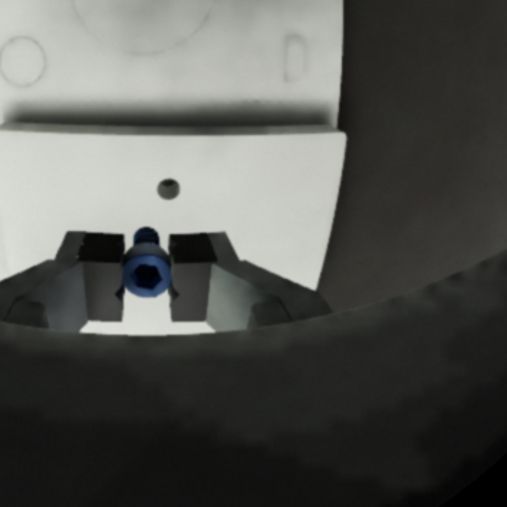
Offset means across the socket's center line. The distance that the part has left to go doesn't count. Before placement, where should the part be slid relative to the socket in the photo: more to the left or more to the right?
It should be slid more to the right.

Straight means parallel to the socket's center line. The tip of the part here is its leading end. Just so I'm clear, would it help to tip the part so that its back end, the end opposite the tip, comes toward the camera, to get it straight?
No

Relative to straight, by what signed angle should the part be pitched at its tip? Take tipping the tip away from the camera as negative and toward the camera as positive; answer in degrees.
+12°

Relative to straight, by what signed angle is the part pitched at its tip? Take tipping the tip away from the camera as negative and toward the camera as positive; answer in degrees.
-12°

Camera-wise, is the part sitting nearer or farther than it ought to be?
farther

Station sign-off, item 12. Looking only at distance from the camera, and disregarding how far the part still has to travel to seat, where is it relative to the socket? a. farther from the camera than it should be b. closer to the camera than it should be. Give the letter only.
a

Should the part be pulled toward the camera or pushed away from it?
pulled
